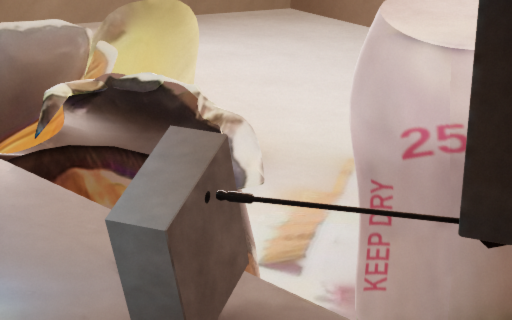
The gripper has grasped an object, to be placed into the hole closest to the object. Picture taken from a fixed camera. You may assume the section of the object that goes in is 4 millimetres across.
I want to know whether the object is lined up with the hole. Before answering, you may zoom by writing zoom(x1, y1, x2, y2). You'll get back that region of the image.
zoom(170, 130, 300, 260)
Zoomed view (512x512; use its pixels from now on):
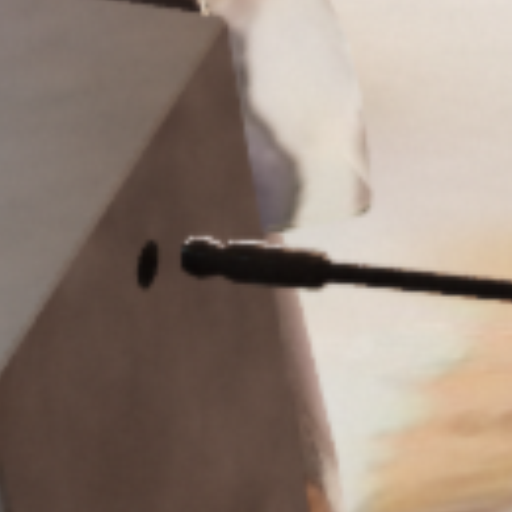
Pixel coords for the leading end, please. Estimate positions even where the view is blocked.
(183, 256)
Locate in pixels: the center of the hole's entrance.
(147, 265)
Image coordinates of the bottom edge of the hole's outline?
(143, 290)
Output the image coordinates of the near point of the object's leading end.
(175, 254)
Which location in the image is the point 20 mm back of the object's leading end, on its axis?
(389, 278)
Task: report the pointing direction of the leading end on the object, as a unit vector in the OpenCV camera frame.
[-0.93, -0.09, 0.36]
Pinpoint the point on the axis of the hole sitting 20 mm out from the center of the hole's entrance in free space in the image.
(348, 300)
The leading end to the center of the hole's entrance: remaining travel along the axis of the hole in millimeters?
6.2 mm
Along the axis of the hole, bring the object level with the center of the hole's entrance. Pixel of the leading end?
(120, 245)
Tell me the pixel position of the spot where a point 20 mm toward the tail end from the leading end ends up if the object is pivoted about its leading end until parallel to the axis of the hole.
(387, 291)
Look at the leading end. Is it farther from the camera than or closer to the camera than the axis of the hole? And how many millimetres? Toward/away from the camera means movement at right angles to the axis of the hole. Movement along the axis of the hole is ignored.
closer, 7.0 mm
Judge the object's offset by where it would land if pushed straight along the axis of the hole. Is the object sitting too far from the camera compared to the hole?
No
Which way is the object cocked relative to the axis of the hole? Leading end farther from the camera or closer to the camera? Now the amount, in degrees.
0°
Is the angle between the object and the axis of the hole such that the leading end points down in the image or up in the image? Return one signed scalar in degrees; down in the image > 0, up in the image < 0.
+3
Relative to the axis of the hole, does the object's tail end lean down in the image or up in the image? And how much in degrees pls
up, 3°
